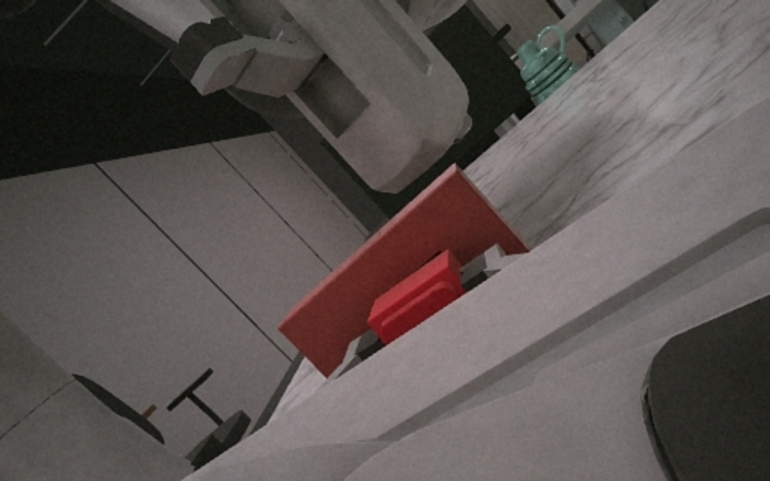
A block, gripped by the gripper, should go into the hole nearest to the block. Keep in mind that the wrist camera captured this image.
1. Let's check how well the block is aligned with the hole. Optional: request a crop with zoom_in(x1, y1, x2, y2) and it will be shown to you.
zoom_in(320, 190, 540, 410)
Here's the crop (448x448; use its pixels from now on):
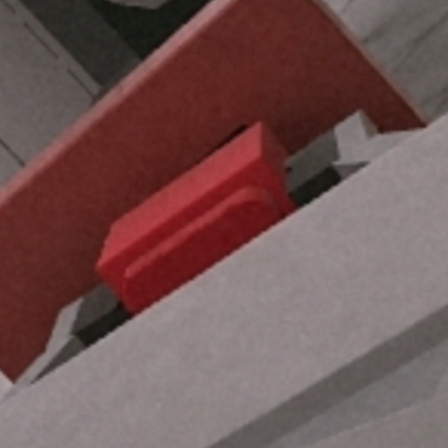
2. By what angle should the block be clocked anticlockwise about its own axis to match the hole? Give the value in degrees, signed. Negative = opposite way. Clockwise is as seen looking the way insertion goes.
5
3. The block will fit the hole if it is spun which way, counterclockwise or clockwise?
counterclockwise
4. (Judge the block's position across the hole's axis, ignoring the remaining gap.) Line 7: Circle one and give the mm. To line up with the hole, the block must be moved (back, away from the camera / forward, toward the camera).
Back, away from the camera, 1.6 mm
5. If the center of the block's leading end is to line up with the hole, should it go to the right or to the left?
Left
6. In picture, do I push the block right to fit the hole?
No
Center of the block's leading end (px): (241, 244)
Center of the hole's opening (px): (235, 251)
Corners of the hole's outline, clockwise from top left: (102, 241), (244, 122), (372, 261), (228, 371)
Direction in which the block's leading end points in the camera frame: [0.12, -0.26, 0.96]
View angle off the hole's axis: 23°
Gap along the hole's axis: 0.7 mm
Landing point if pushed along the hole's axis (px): (241, 242)
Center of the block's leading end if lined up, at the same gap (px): (235, 252)
